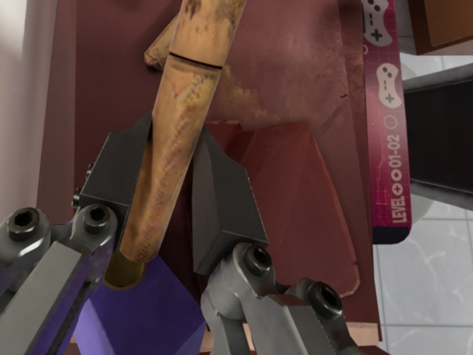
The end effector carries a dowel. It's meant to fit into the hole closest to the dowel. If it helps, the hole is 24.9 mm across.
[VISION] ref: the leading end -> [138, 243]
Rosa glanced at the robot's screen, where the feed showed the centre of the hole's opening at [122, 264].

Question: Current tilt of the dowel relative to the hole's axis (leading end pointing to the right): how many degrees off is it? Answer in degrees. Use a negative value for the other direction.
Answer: -8
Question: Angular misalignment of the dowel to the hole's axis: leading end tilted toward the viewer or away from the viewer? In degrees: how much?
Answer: 1 degree away
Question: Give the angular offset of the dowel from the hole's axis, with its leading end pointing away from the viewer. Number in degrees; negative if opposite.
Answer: +1
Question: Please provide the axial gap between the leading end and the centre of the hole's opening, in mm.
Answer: 18.0
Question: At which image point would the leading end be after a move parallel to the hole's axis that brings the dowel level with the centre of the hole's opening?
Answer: [136, 267]
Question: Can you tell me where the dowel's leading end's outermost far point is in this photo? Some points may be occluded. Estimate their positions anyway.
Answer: [139, 225]
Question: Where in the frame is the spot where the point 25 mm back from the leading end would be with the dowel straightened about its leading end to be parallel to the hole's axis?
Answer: [142, 206]
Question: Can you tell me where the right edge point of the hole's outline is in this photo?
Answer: [144, 265]
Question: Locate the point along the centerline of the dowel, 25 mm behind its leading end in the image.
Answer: [149, 208]
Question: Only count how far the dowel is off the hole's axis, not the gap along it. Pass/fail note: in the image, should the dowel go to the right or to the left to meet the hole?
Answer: To the left
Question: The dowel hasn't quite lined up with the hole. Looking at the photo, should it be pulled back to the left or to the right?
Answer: It should be pulled back to the left.
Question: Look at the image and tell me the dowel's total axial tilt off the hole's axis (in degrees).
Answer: 8
